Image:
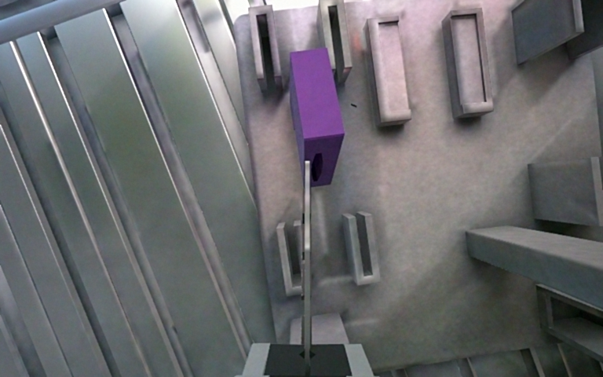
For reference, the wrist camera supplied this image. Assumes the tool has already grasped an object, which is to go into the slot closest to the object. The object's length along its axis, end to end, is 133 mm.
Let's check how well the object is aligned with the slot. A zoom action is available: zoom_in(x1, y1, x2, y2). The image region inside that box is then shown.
zoom_in(150, 27, 500, 377)
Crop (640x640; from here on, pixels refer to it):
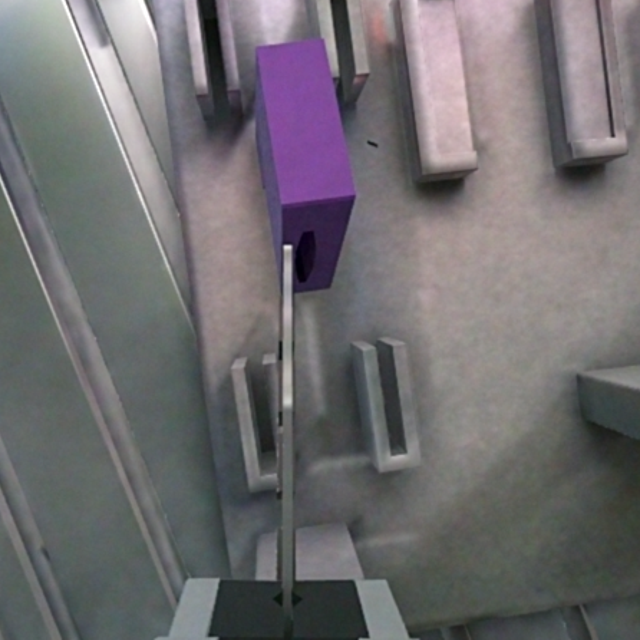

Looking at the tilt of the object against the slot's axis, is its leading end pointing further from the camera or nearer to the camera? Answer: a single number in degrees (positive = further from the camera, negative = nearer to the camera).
11

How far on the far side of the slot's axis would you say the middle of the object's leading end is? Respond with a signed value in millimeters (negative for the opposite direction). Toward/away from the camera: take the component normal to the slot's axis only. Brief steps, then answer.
Leading end at (286,284), slot at (304,260)
Gap along the axis ≈ 7.0 mm
Pushed straight in, it lands at (281,254)
Its miss has a component of 9.4 px nearer to the camera
Scale that way ≈ 1.56 px/mm
Offset = 9.4 / 1.56 = 6.0 mm
So: -6.0

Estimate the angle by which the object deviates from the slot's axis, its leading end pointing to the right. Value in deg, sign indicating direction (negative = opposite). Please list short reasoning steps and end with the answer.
Leading end at (286,284)
50 mm back along its center line: (285,533)
If it were straight, that would be at (324,529)
The difference has a component of 36.3 px to the left
At about 5.43 px/mm, that's 36.3 / 5.43 = 6.7 mm
Its rear end leans asin(6.7 / 50) = 8° that way, so its leading end points to the right
So: 8
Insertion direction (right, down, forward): [-0.14, -0.95, 0.29]
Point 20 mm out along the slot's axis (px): (318,344)
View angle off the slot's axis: 70 deg
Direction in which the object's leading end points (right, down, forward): [0.01, -0.89, 0.45]
